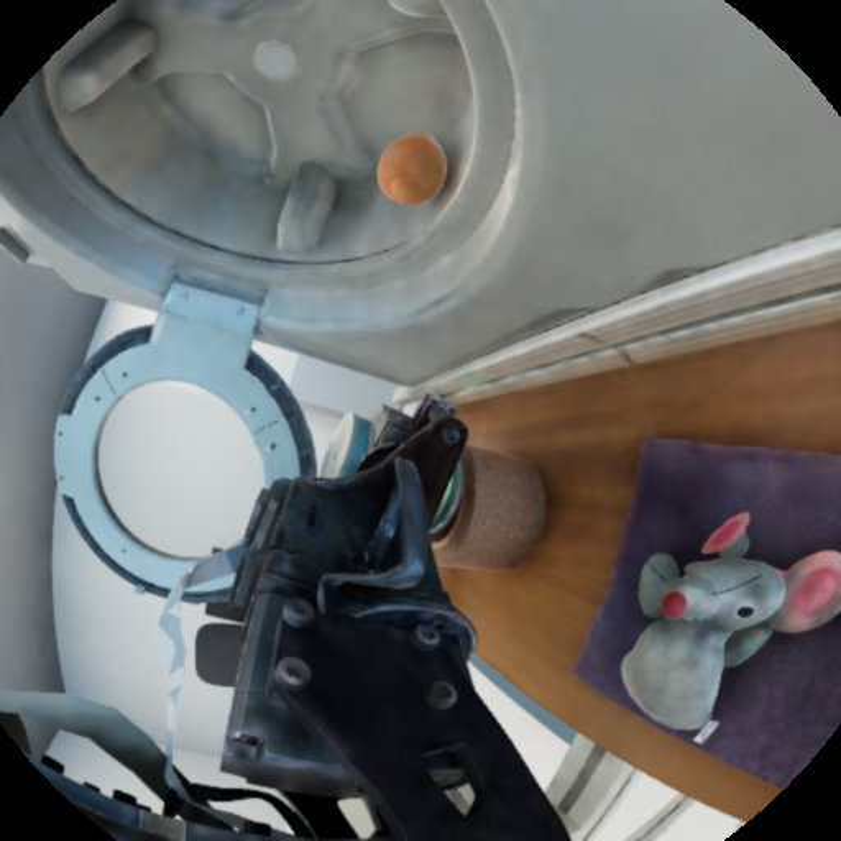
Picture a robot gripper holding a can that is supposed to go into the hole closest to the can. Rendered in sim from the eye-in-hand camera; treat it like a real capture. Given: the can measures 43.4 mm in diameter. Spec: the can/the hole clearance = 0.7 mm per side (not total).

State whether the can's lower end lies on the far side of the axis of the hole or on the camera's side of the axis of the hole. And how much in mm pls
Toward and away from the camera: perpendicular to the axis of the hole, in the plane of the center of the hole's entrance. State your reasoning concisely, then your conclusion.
Leading end at (438, 492), hole at (439, 501)
Gap along the axis ≈ 6.0 mm
Pushed straight in, it lands at (448, 494)
Its miss has a component of 7.4 px towards the camera
Scale that way ≈ 0.88 px/mm
Offset = 7.4 / 0.88 = 8.4 mm
Answer: 8.4 mm to the camera's side

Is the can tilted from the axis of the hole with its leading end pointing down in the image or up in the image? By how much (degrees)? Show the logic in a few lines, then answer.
Leading end at (438, 492)
50 mm back along its center line: (348, 461)
If it were straight, that would be at (344, 471)
The difference has a component of 10.2 px up in the image
At about 2.15 px/mm, that's 10.2 / 2.15 = 4.7 mm
Its rear end leans asin(4.7 / 50) = 5° that way, so its leading end points down in the image
Answer: 5° down

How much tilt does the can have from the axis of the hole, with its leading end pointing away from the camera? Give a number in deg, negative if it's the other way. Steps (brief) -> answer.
If it were straight, the can would be seen about 63° from end-on
It's seen about 60° from end-on
Its rear end leans 63 - 60 = 3° towards the camera, so its leading end points away from the camera
Answer: 3
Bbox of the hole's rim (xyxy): [421, 461, 461, 542]
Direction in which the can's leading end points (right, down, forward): [0.85, 0.36, 0.39]
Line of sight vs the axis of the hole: 63°
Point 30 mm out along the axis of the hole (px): (388, 491)
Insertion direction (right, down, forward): [0.90, 0.26, 0.36]
